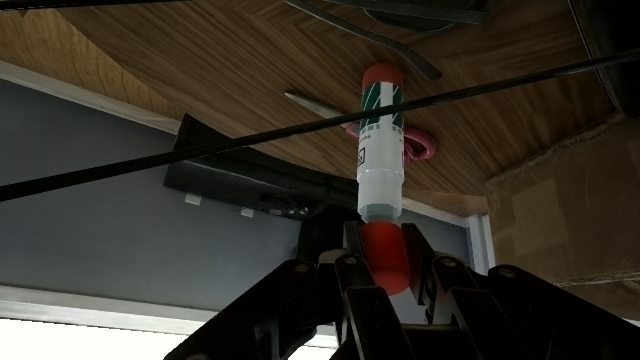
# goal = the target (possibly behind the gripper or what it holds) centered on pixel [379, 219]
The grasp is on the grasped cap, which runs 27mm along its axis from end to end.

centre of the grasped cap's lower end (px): [377, 237]
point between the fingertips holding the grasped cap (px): [377, 240]
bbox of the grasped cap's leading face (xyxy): [351, 220, 403, 252]
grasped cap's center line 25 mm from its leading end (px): [383, 281]
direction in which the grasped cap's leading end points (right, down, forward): [0.01, -0.68, 0.73]
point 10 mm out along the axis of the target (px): [378, 237]
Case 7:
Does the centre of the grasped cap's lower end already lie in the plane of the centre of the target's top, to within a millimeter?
no
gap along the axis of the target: 10.4 mm
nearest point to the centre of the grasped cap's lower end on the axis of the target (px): [378, 238]
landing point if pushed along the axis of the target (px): [377, 218]
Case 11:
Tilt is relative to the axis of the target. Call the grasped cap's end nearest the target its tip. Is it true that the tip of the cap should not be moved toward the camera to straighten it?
No
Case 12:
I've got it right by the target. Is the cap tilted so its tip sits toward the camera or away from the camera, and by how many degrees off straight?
Tip away from the camera, 19.4°
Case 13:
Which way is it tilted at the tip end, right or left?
left
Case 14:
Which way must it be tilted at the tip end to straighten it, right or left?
right
